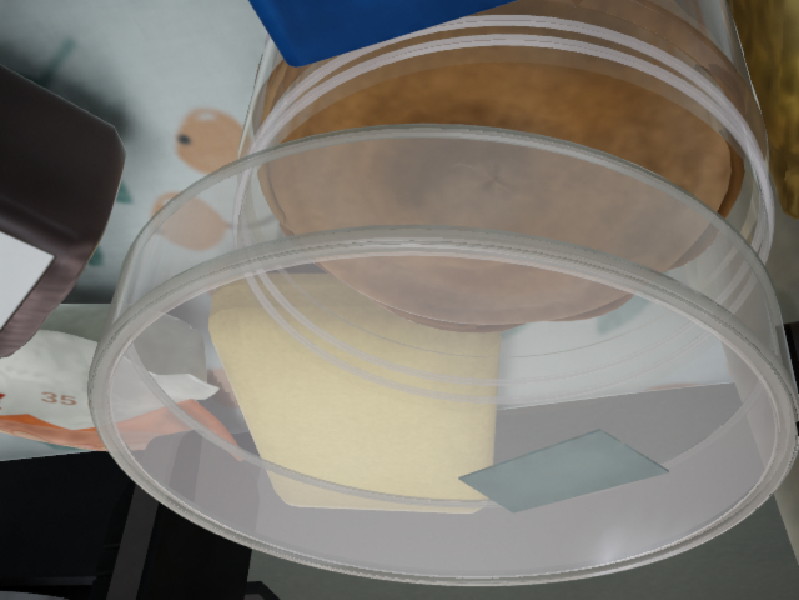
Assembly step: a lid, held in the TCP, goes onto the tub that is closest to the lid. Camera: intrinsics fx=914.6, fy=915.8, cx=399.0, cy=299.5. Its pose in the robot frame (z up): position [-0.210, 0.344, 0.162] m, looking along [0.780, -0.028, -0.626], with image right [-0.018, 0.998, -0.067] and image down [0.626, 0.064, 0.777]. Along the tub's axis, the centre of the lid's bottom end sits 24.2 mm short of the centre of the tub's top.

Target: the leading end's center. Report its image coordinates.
(440, 363)
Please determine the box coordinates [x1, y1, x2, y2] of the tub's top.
[231, 40, 775, 402]
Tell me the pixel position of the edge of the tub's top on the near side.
(507, 35)
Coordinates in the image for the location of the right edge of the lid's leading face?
(769, 376)
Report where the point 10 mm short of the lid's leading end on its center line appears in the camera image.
(436, 431)
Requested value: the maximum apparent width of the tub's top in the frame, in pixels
545 px
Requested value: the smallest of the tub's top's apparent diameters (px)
360 px
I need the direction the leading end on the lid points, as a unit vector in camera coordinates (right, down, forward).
[0.07, -0.80, 0.60]
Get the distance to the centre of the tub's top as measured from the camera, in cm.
14.1 cm
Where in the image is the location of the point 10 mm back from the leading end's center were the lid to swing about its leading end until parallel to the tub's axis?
(437, 430)
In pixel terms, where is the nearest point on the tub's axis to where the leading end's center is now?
(494, 396)
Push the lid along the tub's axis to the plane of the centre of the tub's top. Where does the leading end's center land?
(446, 228)
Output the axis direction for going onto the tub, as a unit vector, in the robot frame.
[0.00, 0.00, -1.00]
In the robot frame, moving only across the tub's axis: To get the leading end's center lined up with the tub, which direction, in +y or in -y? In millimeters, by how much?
+y, 8 mm
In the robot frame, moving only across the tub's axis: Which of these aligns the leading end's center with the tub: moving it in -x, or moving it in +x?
+x
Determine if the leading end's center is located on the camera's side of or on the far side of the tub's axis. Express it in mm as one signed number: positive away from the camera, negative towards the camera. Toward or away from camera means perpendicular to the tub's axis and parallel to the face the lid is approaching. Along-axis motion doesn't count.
-7
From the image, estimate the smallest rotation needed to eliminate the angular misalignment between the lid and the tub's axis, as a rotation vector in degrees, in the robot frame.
[0, -2, 0]
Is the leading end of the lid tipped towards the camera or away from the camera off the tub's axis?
Towards
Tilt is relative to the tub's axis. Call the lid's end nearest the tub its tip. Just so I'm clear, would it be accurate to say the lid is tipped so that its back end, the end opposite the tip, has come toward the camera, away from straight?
No
